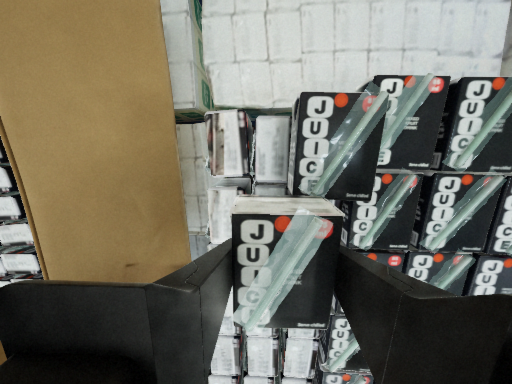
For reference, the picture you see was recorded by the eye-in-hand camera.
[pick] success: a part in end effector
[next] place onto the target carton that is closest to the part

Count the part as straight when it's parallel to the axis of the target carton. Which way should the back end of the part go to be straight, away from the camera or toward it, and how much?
Toward the camera, 2 degrees.

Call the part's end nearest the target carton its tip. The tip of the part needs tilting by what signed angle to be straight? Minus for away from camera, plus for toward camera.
-2°

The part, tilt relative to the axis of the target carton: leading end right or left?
left

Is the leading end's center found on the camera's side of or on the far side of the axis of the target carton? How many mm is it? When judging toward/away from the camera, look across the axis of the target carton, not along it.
3 mm to the far side

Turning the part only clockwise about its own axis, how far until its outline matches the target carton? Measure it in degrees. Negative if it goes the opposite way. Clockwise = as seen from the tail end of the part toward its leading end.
1

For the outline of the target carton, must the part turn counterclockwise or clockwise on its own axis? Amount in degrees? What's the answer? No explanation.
1° clockwise

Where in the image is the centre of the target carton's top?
(272, 215)

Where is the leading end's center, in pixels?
(277, 241)

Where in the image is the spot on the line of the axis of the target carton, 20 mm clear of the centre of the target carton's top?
(273, 225)

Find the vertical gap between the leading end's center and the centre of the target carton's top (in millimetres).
39

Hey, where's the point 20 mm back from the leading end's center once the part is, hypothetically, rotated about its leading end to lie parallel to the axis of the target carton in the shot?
(279, 259)

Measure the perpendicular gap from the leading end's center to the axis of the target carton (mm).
3
